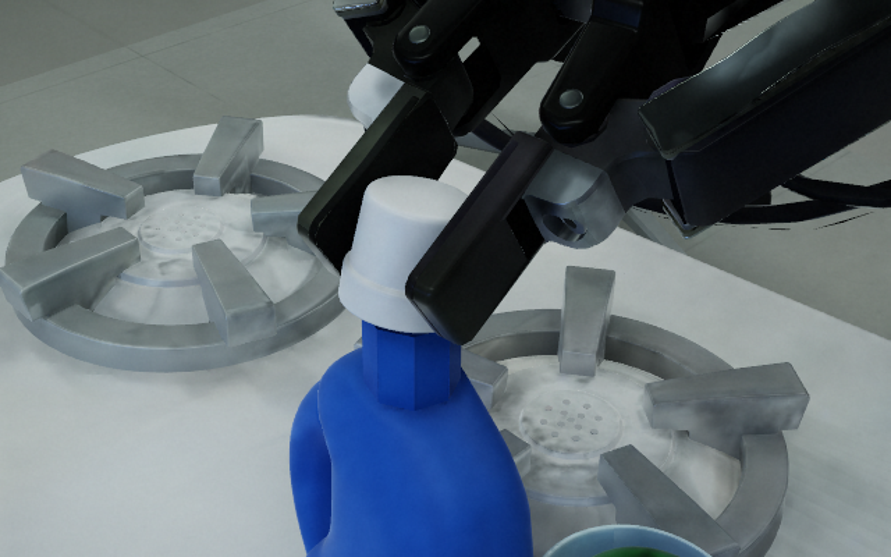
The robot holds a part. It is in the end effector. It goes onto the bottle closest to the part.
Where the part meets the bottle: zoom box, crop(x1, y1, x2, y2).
crop(260, 170, 490, 400)
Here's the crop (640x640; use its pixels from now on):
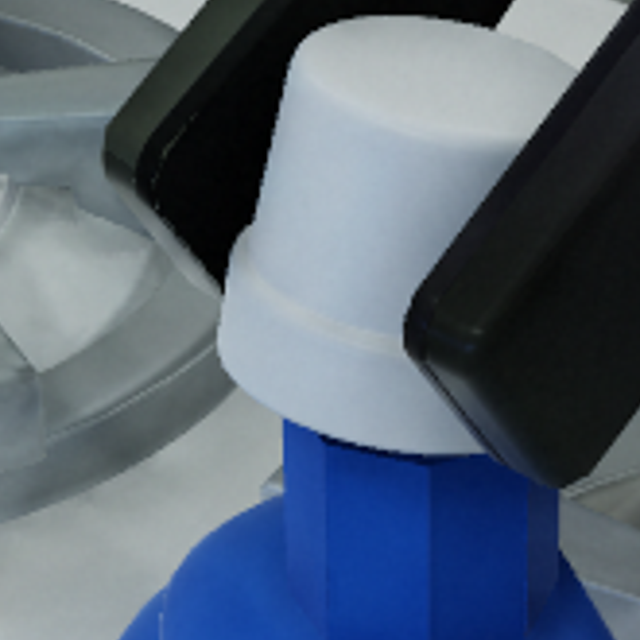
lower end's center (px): [394, 370]
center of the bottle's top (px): [422, 381]
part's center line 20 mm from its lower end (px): [442, 111]
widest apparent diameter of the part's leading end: 359 px
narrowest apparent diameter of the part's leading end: 158 px
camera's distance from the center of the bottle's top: 26.4 cm
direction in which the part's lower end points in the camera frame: [-0.18, 0.89, 0.42]
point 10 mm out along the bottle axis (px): [422, 266]
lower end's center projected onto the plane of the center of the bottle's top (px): [395, 416]
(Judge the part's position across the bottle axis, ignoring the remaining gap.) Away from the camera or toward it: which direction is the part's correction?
Away from the camera.
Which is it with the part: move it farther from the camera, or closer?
Move it farther from the camera, 4.3 mm.
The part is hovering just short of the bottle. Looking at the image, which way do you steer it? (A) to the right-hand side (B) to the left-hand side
A
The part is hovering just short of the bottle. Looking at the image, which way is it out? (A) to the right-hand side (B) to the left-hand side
B
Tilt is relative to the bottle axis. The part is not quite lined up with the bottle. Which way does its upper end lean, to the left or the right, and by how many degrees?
To the right, 10°
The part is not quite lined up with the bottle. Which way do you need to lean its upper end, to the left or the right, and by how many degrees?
To the left, 10°
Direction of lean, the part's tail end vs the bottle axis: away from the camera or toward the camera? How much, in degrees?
away, 9 deg
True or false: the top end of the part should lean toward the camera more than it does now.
True
